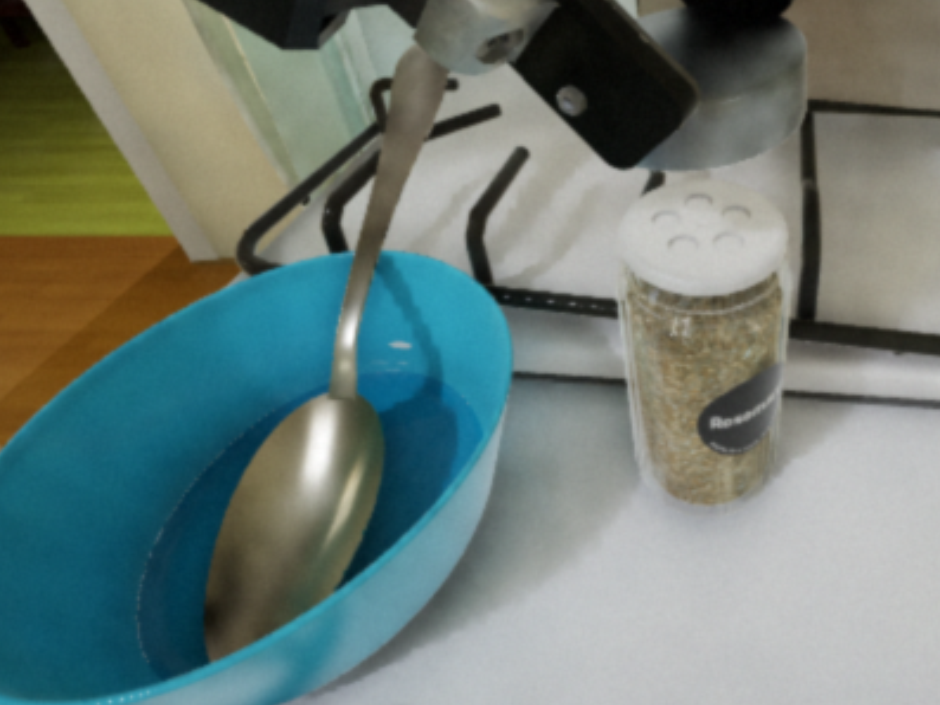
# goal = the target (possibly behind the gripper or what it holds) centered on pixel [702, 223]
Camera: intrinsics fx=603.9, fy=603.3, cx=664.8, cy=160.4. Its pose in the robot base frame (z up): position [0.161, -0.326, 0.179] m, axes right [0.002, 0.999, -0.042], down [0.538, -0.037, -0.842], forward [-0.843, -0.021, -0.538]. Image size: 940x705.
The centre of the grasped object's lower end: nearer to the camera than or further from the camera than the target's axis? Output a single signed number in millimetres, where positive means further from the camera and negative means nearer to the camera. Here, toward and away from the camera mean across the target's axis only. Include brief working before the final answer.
Bottom at (695, 109), target at (702, 223)
Gap along the axis ≈ 29.3 mm
Pushed straight on, it lands at (697, 220)
Its miss has a component of 3.1 px further from the camera
Scale that way ≈ 2.69 px/mm
Offset = 3.1 / 2.69 = 1.2 mm
Final answer: 1.2
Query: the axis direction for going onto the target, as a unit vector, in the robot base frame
[0.00, 0.00, -1.00]
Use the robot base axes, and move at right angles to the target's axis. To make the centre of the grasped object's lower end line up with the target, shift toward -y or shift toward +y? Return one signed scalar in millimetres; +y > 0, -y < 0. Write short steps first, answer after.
Move to the right ≈ 1.1 mm, along [0.04, 1.00, 0.00]
Move further from the camera ≈ -1.2 mm, along [-1.00, 0.04, 0.00]
y: 1.1 × 1.0 + -1.2 × 0.04 = 1.1 mm
Final answer: 1.1
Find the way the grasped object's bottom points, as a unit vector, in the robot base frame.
[-0.04, 0.09, -1.00]
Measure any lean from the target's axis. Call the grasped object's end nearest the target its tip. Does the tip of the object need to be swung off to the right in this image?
No.
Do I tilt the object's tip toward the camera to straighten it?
Yes.
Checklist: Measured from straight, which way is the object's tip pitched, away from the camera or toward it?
The tip is pitched 3° away from the camera.
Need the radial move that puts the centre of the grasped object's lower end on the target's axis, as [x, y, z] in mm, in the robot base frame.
[1.2, 1.1, 0.0]
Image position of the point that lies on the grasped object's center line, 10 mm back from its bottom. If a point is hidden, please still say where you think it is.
(690, 65)
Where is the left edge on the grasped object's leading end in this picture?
(589, 119)
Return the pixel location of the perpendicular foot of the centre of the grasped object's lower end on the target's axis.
(701, 111)
